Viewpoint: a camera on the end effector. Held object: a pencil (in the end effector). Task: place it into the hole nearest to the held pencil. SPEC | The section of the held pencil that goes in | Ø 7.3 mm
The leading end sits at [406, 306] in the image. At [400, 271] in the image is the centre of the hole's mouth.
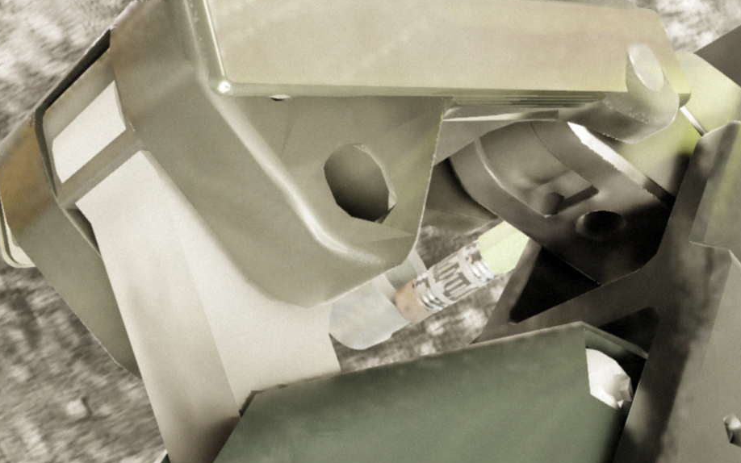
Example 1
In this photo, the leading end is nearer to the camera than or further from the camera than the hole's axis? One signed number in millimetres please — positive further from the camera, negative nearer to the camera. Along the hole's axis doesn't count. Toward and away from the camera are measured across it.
-5
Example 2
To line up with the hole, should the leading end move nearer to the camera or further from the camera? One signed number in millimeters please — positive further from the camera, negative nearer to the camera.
5
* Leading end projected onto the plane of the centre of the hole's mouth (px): [404, 307]
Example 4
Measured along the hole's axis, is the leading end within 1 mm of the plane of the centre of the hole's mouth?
Yes
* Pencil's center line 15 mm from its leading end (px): [471, 267]
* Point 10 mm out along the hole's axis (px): [441, 245]
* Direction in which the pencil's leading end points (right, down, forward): [-0.69, 0.43, 0.58]
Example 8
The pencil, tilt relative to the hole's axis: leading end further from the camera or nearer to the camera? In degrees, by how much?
1 deg nearer
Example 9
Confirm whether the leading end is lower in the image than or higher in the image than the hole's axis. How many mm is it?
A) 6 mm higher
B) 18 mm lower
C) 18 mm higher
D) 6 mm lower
D
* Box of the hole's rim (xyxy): [380, 247, 418, 296]
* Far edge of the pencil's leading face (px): [415, 301]
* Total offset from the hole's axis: 8 mm
